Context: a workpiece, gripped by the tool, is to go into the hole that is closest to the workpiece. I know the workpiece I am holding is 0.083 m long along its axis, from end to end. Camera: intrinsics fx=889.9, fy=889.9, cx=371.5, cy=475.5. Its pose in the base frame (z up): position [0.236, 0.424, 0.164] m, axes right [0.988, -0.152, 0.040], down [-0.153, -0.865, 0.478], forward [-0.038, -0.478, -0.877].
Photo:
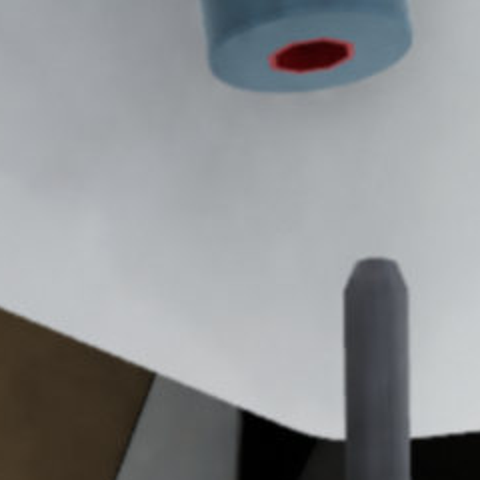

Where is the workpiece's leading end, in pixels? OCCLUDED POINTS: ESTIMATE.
x=376, y=261
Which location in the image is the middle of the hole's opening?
x=311, y=56
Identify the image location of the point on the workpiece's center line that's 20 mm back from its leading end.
x=377, y=422
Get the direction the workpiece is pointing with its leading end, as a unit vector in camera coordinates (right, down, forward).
[-0.01, -1.00, -0.03]
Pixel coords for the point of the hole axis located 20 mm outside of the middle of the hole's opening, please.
x=335, y=222
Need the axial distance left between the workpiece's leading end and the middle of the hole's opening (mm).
25.4 mm
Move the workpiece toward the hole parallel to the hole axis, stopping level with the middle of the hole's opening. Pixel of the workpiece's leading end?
x=346, y=51
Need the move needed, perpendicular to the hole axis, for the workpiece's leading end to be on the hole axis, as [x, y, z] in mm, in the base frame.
[-4.3, 0.1, 0.1]
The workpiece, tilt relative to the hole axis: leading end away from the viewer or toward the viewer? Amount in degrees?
away, 4°
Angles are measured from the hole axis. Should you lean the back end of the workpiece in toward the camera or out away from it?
away
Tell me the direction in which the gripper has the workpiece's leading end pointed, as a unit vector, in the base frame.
[0.14, 0.88, -0.45]
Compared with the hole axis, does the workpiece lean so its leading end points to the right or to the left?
right
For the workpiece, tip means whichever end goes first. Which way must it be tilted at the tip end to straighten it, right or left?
left
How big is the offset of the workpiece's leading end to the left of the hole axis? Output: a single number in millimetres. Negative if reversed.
-4.3
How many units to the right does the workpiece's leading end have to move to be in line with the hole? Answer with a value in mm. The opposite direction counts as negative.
-4.3
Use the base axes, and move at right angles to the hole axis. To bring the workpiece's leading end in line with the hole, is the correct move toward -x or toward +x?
-x
